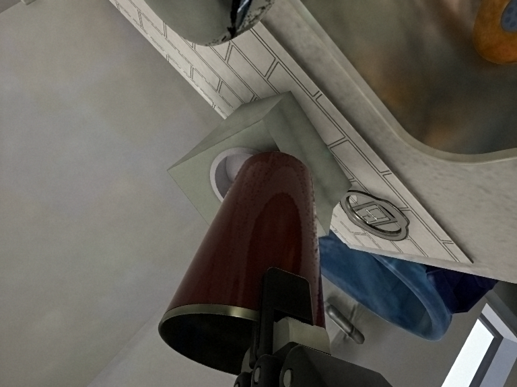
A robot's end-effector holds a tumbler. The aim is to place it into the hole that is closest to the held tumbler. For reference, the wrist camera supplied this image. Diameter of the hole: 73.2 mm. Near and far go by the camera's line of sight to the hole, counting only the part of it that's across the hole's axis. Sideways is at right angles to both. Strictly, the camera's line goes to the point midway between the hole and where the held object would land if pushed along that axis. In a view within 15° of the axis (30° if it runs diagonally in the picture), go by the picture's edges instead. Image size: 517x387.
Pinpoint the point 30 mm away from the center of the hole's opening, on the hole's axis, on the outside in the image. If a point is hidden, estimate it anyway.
(235, 203)

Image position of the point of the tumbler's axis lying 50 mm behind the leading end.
(266, 222)

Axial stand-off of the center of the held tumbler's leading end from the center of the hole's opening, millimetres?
8 mm

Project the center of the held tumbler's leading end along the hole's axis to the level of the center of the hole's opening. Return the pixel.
(277, 178)

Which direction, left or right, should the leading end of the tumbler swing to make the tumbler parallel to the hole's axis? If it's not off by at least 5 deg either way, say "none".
Right

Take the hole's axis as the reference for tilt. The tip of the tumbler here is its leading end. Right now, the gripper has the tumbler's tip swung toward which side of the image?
Left

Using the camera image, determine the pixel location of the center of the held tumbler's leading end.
(274, 182)

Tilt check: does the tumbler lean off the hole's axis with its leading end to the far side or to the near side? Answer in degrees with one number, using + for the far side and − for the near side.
-1

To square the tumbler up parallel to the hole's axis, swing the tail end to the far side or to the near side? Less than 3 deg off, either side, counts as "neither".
neither

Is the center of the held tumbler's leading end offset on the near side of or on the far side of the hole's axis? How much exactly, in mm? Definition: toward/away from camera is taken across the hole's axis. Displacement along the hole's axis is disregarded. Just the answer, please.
Near side, 27 mm

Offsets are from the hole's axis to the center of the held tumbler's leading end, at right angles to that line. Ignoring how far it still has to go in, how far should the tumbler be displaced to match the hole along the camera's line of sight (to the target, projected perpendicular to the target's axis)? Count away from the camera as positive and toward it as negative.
+27 mm

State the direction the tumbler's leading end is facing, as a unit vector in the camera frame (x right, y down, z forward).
[0.17, -0.65, 0.74]

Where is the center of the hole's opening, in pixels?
(247, 186)
